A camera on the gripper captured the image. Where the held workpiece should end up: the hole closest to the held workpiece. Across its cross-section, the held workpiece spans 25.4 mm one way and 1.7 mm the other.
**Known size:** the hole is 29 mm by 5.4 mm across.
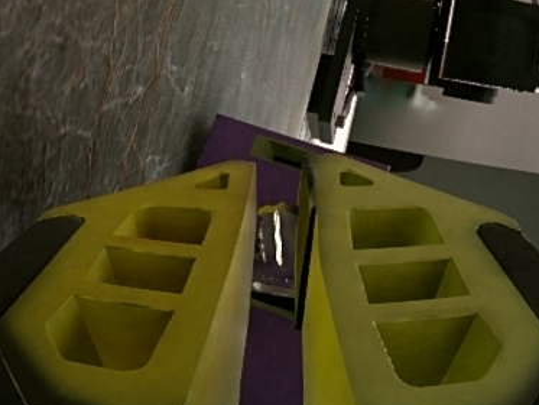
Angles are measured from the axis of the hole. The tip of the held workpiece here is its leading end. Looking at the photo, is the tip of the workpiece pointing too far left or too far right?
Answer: It's pointing too far left.

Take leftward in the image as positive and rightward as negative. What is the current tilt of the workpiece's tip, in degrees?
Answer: 5°

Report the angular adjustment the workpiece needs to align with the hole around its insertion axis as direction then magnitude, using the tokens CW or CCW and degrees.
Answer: CW 11

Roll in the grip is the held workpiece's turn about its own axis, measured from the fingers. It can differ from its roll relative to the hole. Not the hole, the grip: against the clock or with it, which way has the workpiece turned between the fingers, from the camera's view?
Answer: with

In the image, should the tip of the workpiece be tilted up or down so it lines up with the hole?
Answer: up

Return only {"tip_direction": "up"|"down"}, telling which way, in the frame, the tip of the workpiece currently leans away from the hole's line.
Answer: {"tip_direction": "down"}

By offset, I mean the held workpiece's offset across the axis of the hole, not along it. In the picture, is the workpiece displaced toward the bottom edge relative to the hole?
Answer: No

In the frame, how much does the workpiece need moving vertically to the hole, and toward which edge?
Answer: 1 mm, toward the bottom edge

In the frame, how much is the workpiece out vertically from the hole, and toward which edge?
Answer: 1 mm, toward the top edge

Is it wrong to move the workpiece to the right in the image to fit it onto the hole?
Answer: Yes

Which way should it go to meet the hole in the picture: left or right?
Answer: Left

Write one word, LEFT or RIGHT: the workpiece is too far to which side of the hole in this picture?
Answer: RIGHT
